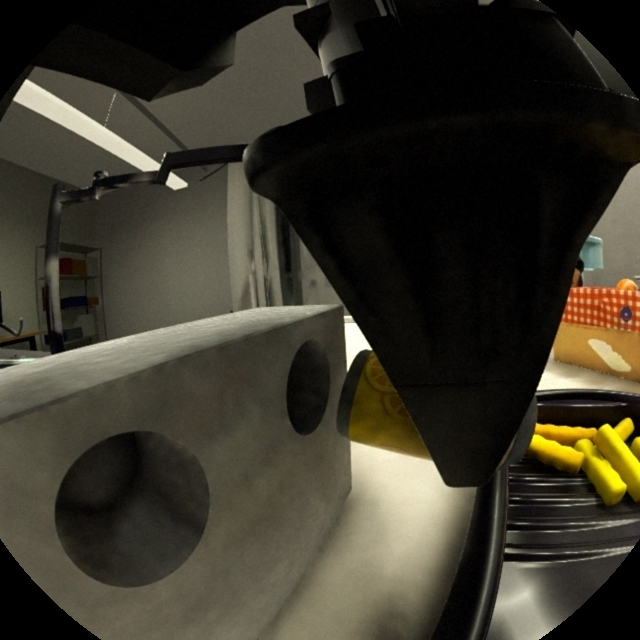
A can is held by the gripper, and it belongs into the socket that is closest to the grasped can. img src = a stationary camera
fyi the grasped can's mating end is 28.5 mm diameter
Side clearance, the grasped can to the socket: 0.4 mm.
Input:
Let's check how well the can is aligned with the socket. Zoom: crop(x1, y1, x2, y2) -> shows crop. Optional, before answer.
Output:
crop(250, 300, 420, 470)
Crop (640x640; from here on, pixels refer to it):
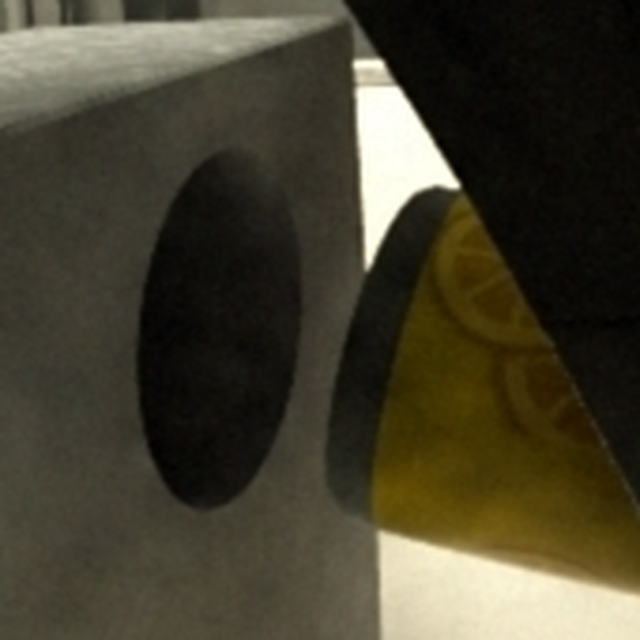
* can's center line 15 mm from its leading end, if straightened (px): (571,363)
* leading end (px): (387,350)
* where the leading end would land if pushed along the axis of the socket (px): (262,339)
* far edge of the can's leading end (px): (422,352)
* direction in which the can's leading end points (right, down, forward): [-0.90, -0.16, 0.40]
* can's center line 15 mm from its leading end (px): (567,394)
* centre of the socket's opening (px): (232,330)
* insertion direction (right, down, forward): [-0.91, 0.01, 0.41]
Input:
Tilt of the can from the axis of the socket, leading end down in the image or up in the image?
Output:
up
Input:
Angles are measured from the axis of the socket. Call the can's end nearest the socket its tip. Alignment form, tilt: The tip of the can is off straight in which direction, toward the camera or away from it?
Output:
The tip is off straight by 3° toward the camera.
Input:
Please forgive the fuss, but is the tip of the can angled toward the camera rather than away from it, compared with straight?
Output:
Yes
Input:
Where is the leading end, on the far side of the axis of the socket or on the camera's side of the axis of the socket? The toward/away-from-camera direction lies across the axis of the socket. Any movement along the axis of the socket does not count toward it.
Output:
far side
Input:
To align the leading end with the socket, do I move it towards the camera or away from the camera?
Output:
towards
